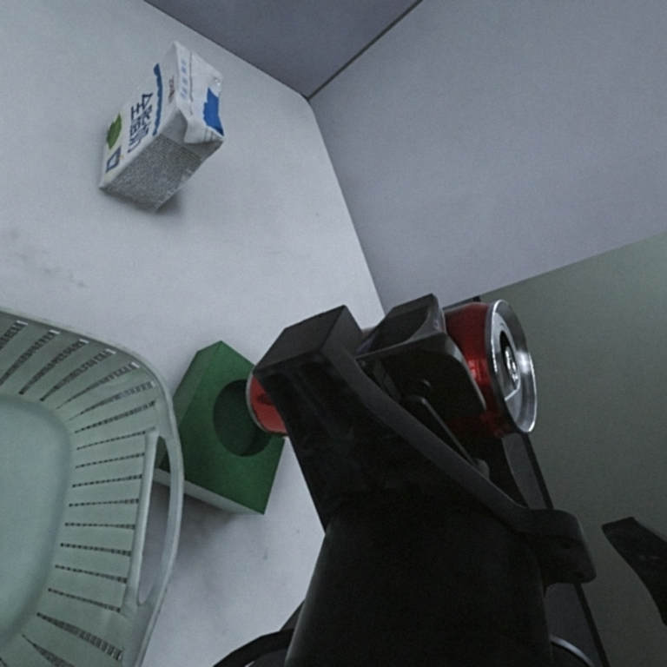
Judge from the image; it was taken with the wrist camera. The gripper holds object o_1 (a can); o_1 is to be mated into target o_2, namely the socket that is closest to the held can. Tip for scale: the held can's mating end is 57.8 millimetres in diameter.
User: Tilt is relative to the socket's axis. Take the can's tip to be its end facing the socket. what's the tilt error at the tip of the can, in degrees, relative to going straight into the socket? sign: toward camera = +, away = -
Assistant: -4°
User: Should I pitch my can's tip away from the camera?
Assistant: No.
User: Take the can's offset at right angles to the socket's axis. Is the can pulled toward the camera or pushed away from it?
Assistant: pulled
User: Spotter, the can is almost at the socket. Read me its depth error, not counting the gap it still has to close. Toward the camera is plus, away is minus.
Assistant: +13 mm
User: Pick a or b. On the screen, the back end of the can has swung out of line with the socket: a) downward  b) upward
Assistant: a
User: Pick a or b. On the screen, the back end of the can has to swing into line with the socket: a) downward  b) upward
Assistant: b
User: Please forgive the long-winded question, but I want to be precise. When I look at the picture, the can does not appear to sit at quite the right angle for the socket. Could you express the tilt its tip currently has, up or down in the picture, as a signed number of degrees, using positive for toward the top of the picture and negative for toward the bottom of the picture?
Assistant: +6°
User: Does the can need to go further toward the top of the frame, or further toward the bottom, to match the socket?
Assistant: Further toward the bottom
